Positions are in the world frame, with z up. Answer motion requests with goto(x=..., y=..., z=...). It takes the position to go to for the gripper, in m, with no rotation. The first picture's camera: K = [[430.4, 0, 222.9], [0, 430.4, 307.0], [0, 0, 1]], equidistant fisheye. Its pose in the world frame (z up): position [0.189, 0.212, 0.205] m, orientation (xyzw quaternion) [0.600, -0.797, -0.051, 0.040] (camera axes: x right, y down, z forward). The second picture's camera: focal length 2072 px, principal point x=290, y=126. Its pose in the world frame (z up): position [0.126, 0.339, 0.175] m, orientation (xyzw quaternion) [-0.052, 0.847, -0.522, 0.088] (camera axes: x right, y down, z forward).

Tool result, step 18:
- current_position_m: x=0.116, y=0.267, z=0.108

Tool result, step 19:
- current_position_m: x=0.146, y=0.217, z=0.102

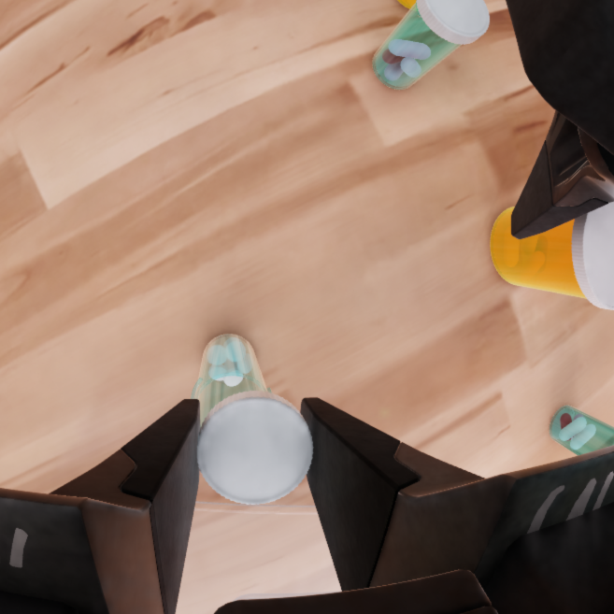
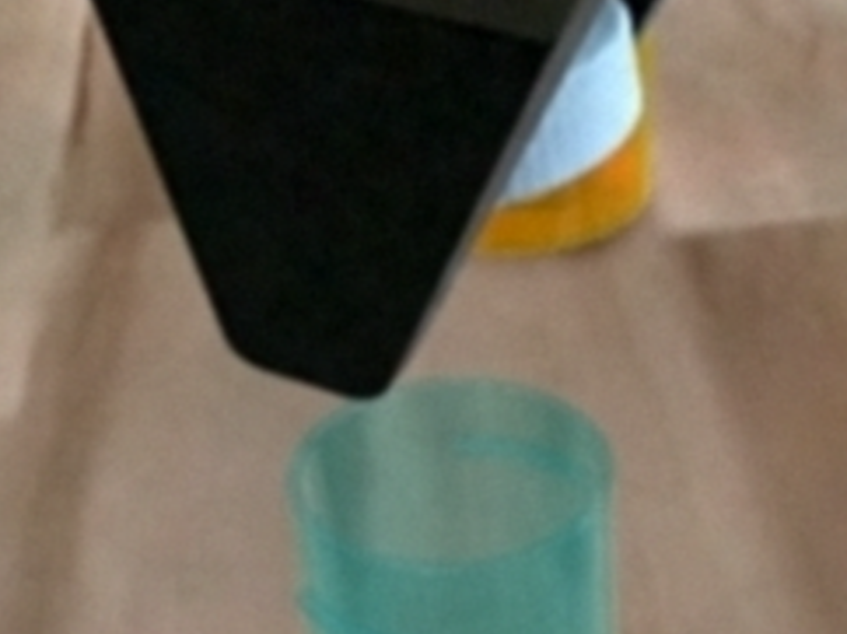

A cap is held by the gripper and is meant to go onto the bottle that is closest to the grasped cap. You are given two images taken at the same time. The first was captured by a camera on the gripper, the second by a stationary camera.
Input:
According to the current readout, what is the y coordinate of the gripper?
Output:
0.217 m

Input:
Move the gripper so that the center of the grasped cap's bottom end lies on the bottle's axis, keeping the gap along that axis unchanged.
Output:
goto(x=0.147, y=0.221, z=0.102)

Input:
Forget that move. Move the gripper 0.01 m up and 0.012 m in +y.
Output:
goto(x=0.146, y=0.229, z=0.112)
